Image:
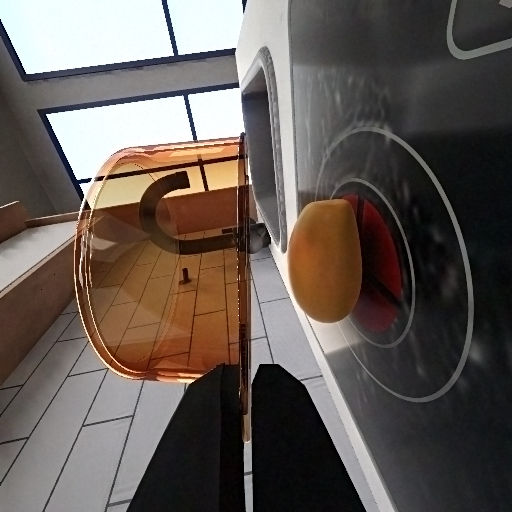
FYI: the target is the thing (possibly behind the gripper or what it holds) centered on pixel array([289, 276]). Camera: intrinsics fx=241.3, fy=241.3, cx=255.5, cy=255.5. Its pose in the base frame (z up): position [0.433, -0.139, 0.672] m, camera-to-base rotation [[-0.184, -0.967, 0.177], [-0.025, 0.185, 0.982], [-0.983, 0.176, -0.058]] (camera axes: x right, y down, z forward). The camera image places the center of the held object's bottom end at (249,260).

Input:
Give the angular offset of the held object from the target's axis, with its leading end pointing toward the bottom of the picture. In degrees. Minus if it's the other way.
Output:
+9

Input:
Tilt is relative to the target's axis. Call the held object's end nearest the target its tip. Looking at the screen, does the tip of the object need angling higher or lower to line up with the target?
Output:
Higher

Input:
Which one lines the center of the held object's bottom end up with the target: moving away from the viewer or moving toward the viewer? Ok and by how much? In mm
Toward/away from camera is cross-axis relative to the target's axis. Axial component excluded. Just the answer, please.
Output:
1.2 mm toward

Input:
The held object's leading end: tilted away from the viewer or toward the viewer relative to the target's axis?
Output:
toward

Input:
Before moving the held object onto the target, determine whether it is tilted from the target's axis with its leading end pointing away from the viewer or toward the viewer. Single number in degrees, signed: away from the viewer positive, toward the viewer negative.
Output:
-2

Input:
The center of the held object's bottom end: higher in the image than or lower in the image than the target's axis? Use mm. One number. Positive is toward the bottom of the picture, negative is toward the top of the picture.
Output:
-8.6

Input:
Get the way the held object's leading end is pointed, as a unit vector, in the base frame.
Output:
[-0.16, -0.01, -0.99]

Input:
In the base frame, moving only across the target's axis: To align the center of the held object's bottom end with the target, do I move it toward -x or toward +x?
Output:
-x

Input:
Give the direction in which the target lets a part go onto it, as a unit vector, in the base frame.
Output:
[0.00, 0.00, -1.00]
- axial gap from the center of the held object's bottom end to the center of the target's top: 13.5 mm
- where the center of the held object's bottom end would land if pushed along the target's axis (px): (284,253)
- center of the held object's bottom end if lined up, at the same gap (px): (253,283)
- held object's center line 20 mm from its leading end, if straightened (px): (195,269)
